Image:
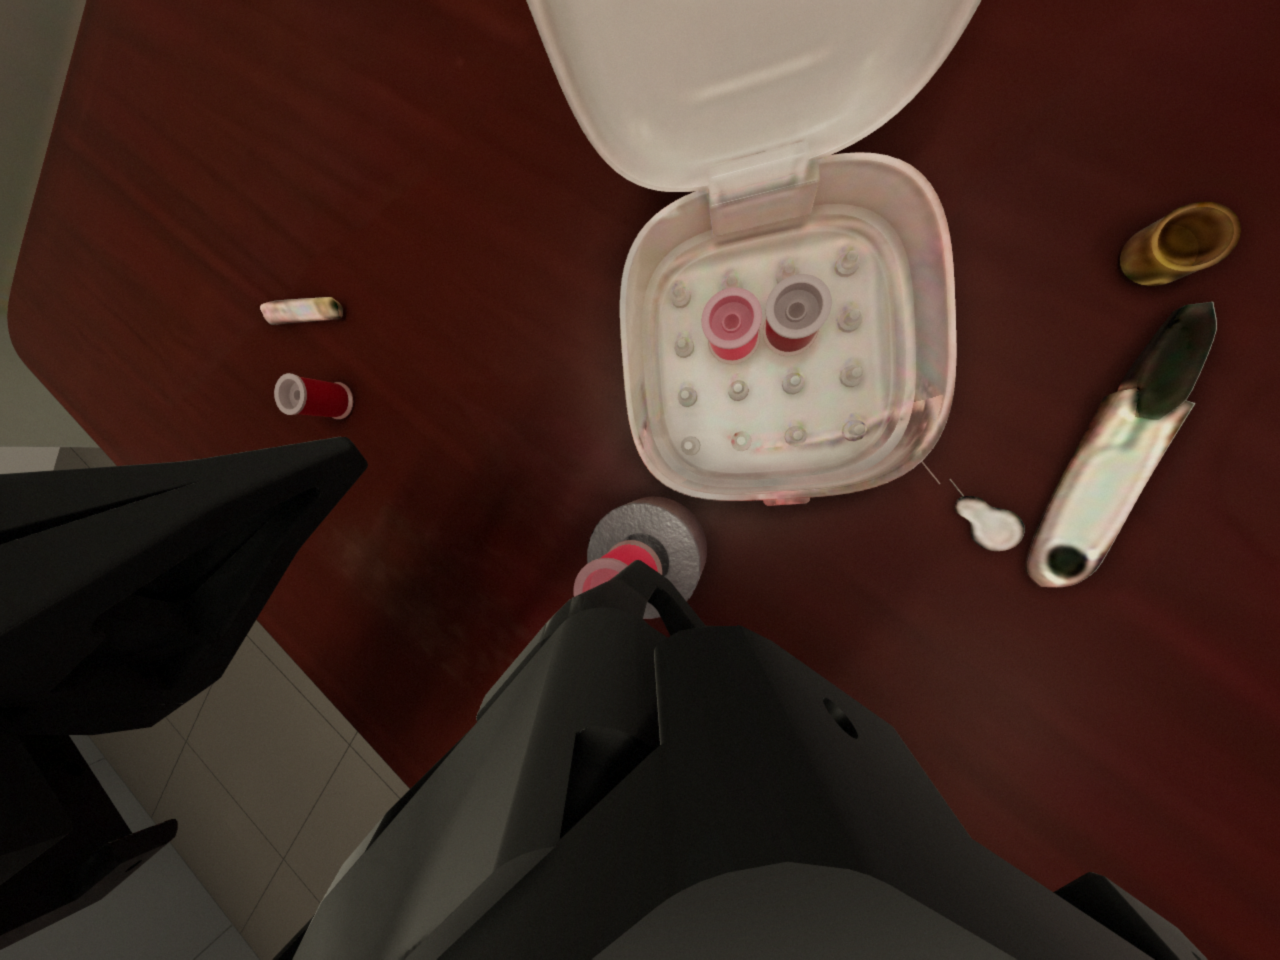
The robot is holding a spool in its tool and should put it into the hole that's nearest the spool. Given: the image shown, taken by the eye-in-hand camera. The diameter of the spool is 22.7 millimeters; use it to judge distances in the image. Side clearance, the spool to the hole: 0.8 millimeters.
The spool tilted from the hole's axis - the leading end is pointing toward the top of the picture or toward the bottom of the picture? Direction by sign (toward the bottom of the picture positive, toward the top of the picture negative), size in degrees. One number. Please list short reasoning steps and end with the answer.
Leading end at [633, 569]
10 mm back along its center line: [624, 577]
If it were straight, that would be at [624, 577]
The difference has a component of 0.2 px toward the bottom of the picture
At about 2.82 px/mm, that's 0.2 / 2.82 = 0.1 mm
Its rear end leans asin(0.1 / 10) = 1° that way, so its leading end points toward the top of the picture
Final answer: -1
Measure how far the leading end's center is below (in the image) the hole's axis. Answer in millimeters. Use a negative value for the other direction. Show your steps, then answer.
Leading end at [633, 569], hole at [641, 561]
Gap along the axis ≈ 21.5 mm
Pushed straight in, it lands at [647, 555]
Its miss has a component of 6.4 px toward the top of the picture
Scale that way ≈ 2.31 px/mm
Offset = 6.4 / 2.31 = 2.8 mm
Final answer: -2.8
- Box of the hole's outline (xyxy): [614, 533, 668, 589]
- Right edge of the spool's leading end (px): [662, 572]
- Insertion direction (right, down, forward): [0.27, -0.06, 0.96]
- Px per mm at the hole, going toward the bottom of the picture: 2.3
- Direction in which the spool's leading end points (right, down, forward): [0.27, -0.06, 0.96]
